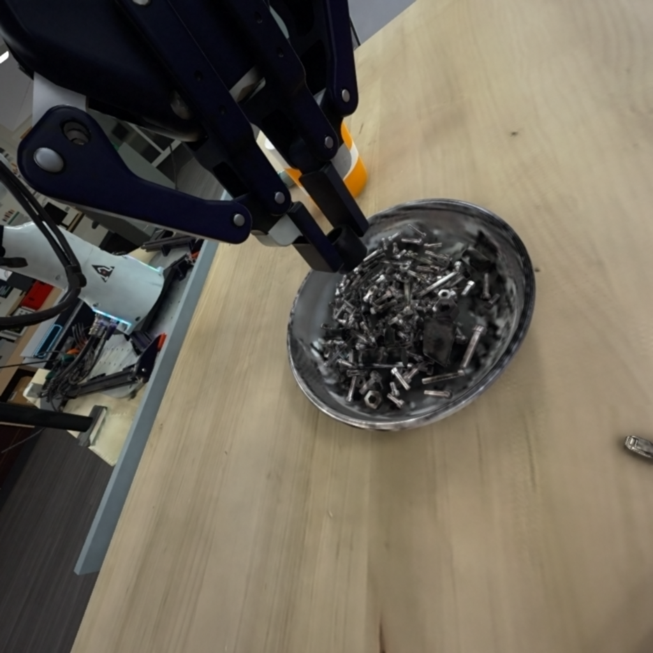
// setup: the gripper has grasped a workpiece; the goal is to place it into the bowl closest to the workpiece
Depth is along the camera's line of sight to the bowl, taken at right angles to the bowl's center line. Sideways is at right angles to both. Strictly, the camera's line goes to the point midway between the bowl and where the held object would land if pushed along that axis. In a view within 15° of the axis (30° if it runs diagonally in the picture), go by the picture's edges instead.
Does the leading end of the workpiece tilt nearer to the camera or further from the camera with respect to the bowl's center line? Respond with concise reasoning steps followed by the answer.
Leading end at [352, 259]
10 mm back along its center line: [340, 246]
If it were straight, that would be at [342, 248]
The difference has a component of 3.0 px further from the camera
At about 1.18 px/mm, that's 3.0 / 1.18 = 2.5 mm
Its back end leans asin(2.5 / 10) = 14° that way, so its leading end points nearer to the camera
Answer: Nearer
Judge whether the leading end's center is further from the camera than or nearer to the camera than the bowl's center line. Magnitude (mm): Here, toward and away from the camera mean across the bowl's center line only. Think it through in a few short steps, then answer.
Leading end at [352, 259], bowl at [380, 297]
Gap along the axis ≈ 24.2 mm
Pushed straight in, it lands at [371, 283]
Its miss has a component of 16.6 px further from the camera
Scale that way ≈ 1.25 px/mm
Offset = 16.6 / 1.25 = 13.3 mm
Answer: 13.3 mm further
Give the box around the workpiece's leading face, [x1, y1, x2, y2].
[337, 245, 367, 274]
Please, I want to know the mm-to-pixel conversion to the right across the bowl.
1.8
